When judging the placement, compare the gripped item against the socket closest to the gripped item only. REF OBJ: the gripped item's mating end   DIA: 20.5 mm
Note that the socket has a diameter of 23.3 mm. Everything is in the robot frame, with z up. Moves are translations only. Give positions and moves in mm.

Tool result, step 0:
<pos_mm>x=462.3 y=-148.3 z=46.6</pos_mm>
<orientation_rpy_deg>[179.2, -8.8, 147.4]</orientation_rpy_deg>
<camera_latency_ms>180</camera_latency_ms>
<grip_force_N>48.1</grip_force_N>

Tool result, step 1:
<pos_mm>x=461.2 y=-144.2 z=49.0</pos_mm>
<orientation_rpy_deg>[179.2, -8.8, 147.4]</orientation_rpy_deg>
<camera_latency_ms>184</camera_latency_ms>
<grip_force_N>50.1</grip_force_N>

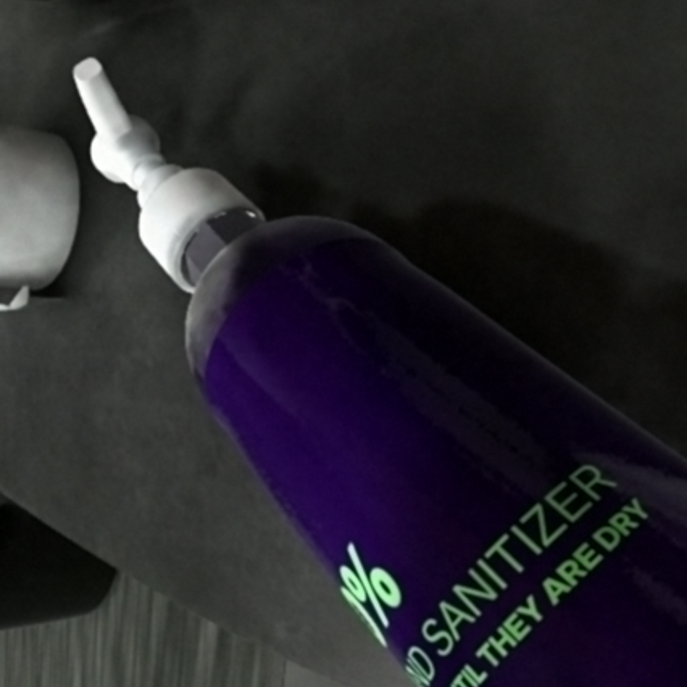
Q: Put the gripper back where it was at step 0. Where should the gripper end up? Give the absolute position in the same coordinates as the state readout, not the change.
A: x=462.3 y=-148.3 z=46.6
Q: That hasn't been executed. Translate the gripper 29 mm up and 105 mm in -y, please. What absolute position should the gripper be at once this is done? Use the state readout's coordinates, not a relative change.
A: x=461.2 y=-249.2 z=78.0
